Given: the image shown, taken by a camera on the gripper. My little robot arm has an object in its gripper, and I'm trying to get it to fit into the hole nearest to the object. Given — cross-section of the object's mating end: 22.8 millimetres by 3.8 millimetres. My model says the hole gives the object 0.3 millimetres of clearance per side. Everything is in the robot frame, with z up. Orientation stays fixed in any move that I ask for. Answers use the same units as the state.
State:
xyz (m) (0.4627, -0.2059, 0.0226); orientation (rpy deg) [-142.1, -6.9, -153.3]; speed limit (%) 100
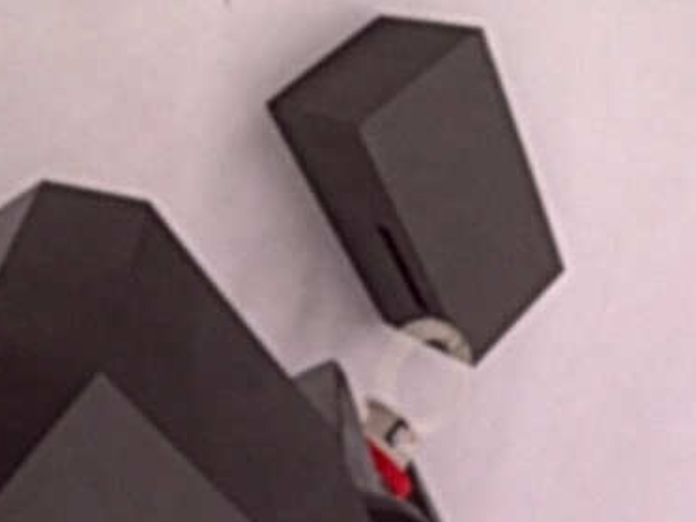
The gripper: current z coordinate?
0.0226 m
